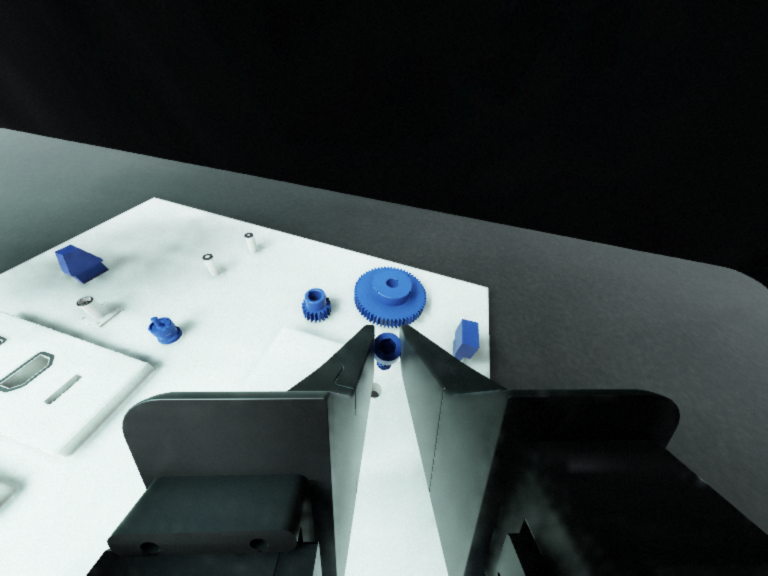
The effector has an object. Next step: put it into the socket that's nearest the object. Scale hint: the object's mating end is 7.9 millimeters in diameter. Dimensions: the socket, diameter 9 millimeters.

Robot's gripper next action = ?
Tilt the object's top 12.6 degrees away from the camera, pivoting on its bottom. Move the object 1.8 mm left and 2.0 mm towards the camera. Then push it straight in.
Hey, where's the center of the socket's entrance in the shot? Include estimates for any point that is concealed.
(374, 389)
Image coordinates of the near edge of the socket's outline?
(372, 397)
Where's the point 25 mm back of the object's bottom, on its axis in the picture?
(387, 348)
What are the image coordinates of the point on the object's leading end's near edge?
(382, 370)
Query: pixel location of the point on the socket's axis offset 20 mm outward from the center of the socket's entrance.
(377, 376)
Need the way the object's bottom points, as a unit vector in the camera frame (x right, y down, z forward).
[-0.05, 0.50, 0.86]
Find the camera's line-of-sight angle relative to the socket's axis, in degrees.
20.2 degrees
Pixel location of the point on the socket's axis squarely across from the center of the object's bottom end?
(379, 364)
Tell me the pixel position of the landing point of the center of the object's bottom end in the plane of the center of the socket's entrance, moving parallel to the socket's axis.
(378, 387)
